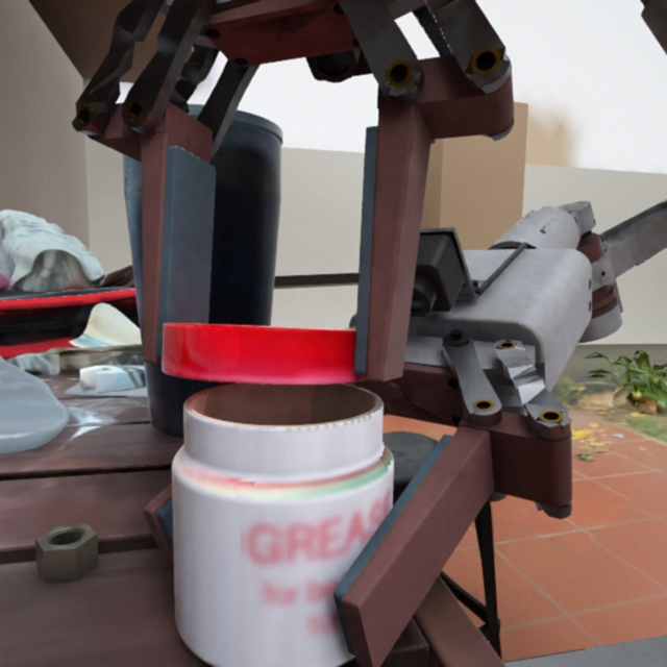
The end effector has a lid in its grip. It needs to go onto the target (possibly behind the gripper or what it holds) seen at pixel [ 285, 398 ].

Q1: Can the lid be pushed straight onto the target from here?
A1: No. Tilt the lid's top 6 degrees toward the camera, pivoting on its lower end. Shift the lid 4.2 mm right and 7.5 mm toward the camera. Then guide it straight on.
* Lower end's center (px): [269, 372]
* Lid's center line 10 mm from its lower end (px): [271, 335]
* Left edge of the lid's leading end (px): [164, 369]
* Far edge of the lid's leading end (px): [270, 364]
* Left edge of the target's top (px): [184, 399]
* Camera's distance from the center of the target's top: 13.5 cm
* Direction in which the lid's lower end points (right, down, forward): [-0.04, 1.00, 0.01]
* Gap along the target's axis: 5.5 mm
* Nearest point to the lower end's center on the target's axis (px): [285, 377]
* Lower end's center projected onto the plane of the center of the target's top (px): [269, 392]
